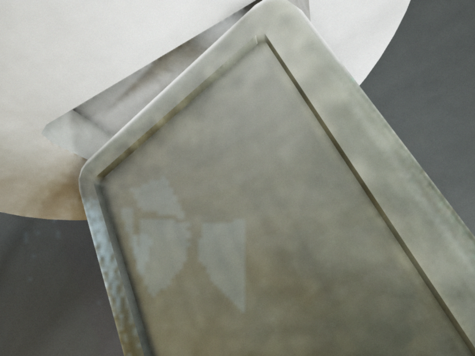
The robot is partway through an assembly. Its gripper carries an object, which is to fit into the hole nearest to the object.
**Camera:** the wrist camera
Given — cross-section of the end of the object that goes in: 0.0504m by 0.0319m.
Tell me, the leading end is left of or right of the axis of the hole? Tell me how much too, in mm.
Right, 0.4 mm
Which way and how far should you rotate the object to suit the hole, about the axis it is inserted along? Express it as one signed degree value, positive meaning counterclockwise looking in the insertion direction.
-16°
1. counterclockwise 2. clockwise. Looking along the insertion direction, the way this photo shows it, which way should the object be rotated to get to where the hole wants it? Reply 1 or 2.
2
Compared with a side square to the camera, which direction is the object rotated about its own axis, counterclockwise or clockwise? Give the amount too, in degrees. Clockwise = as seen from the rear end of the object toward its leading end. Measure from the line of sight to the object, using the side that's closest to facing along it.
Counterclockwise, 22°
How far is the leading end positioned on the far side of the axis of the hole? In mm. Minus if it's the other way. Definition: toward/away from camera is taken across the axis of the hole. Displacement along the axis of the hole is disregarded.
2.2
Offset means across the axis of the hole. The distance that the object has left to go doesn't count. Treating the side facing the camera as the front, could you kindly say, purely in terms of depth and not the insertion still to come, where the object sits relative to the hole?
Behind it
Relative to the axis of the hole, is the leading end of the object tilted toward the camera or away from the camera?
Away
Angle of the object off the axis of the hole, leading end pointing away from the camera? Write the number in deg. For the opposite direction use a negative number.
2
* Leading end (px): (209, 116)
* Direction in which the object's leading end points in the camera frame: [-0.41, -0.83, 0.38]
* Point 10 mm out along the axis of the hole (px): (220, 142)
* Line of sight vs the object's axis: 54°
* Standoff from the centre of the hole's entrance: 2.2 mm
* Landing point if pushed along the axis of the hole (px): (205, 108)
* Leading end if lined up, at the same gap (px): (204, 112)
